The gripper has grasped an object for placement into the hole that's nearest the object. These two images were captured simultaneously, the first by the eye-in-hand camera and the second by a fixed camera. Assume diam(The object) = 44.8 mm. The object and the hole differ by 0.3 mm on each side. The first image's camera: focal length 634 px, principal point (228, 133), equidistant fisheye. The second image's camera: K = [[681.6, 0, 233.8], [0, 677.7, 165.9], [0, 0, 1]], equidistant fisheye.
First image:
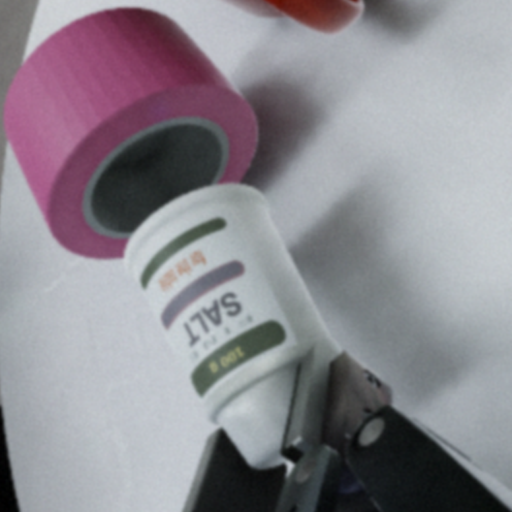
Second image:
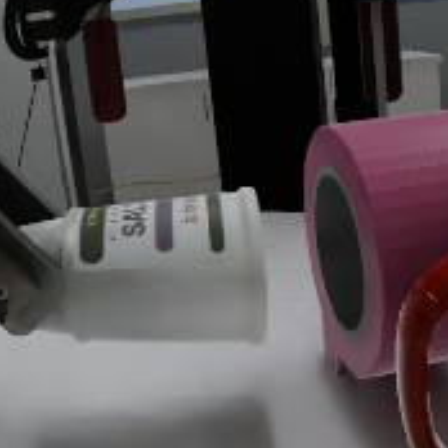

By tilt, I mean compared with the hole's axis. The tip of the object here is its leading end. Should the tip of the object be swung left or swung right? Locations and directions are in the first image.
It should be swung left.
